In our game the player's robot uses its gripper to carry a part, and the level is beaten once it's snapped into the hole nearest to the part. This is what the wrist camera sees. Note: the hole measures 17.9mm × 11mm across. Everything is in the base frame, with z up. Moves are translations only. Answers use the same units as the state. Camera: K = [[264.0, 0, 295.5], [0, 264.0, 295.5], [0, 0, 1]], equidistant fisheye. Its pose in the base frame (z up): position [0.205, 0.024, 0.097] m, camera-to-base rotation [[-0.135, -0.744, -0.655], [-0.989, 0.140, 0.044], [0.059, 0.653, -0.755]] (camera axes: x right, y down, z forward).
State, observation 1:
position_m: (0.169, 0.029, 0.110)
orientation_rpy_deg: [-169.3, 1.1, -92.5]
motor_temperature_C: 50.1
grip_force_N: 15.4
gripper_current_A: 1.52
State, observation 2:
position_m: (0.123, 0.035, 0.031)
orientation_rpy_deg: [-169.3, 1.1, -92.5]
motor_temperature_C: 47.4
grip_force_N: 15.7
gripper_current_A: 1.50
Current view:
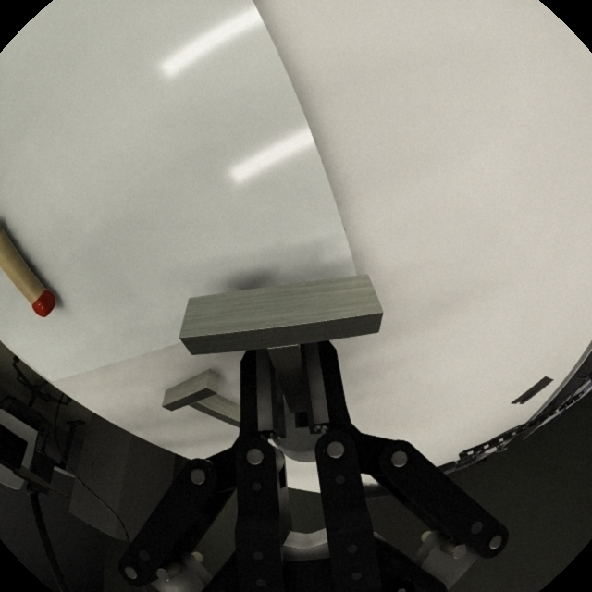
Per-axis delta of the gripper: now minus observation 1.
(-0.046, 0.006, -0.079)
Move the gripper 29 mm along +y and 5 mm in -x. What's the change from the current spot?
(-0.005, 0.029, 0.000)
